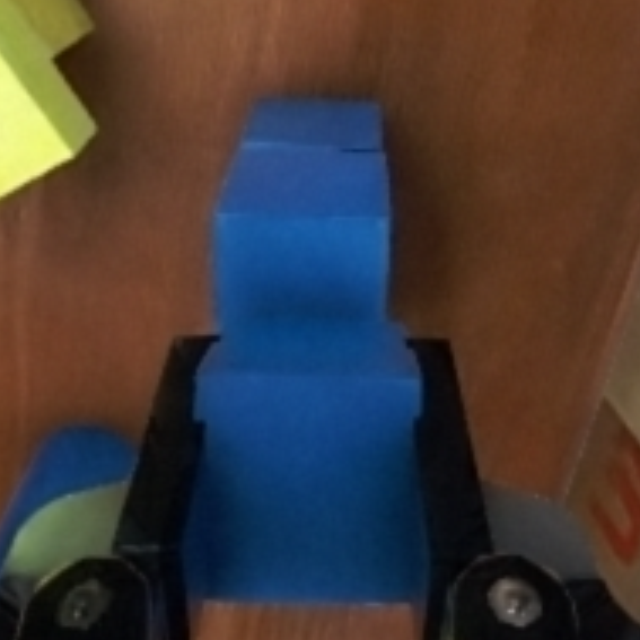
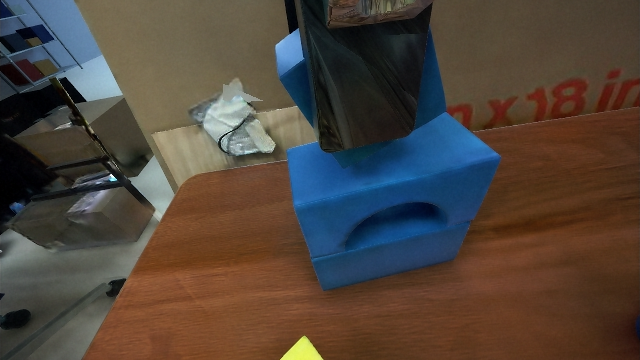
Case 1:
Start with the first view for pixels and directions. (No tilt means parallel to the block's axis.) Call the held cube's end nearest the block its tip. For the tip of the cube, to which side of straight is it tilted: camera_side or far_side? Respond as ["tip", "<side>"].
["tip", "far_side"]
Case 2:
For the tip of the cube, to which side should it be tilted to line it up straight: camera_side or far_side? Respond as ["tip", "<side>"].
["tip", "camera_side"]
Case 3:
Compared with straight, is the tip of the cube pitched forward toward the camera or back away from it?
The tip is pitched back away from the camera.
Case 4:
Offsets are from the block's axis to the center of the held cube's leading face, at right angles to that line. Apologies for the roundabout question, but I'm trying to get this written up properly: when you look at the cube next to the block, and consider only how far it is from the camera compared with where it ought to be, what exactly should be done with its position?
Move it farther from the camera
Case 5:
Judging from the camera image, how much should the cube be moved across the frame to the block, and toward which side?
3 mm toward the left
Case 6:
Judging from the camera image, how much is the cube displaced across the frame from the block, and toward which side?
3 mm toward the right
